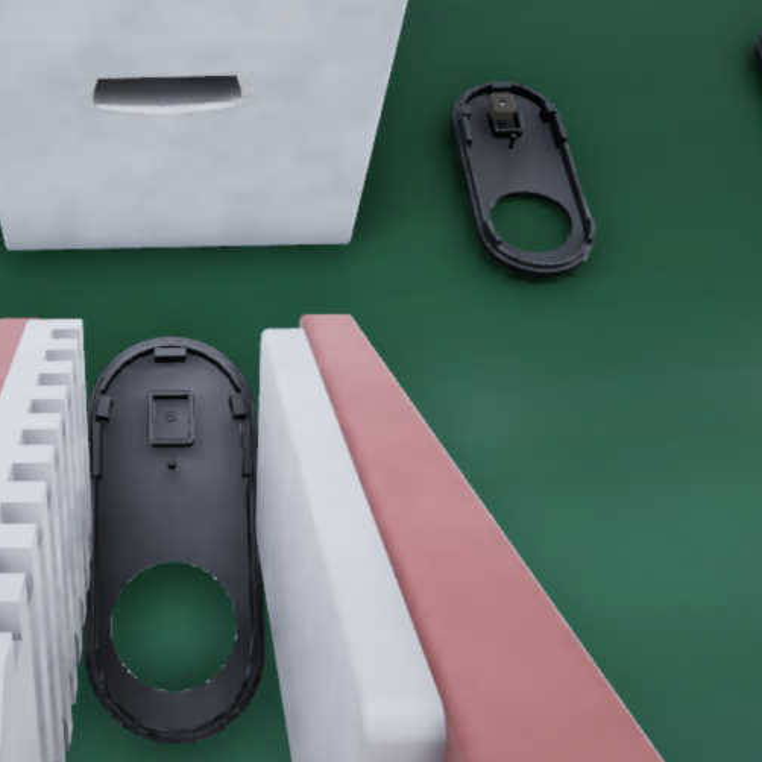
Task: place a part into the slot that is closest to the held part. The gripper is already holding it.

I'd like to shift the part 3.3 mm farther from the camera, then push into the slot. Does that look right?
No. Swing the part's tail end 18° closer to the camera, pivoting on its leading end. Then make that move, and guide it straight in.
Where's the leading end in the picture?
(170, 336)
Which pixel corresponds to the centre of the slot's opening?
(167, 95)
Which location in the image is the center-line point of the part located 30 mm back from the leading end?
(174, 707)
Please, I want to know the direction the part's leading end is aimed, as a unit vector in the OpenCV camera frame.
[-0.01, -0.97, 0.23]
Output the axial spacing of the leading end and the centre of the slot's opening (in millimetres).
32.7 mm
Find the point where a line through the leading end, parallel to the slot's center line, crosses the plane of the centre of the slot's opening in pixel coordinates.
(165, 71)
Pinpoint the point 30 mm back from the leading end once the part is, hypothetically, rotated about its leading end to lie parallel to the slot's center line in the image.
(176, 698)
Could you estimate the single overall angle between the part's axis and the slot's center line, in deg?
18°
